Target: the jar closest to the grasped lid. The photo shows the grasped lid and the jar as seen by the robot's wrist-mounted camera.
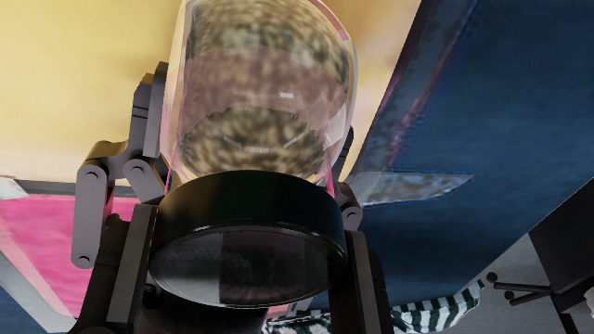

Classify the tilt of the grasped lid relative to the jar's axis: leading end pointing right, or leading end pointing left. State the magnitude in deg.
left, 1°

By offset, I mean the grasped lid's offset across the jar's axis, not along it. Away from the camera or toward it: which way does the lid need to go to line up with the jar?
toward

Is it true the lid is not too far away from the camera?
No

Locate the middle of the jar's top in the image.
[252, 179]

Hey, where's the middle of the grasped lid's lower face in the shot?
[251, 225]

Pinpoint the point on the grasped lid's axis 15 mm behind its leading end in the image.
[250, 264]

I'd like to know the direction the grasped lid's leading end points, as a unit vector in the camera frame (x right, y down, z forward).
[-0.05, -0.78, 0.63]

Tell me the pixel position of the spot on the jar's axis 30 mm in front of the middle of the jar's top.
[249, 251]

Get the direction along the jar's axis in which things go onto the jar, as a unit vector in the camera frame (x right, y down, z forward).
[-0.04, -0.78, 0.62]

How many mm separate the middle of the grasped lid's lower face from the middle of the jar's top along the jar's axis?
18.2 mm

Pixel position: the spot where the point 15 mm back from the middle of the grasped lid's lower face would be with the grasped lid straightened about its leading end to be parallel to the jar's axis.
[249, 265]

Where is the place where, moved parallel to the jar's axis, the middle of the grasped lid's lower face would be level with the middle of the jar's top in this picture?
[252, 184]
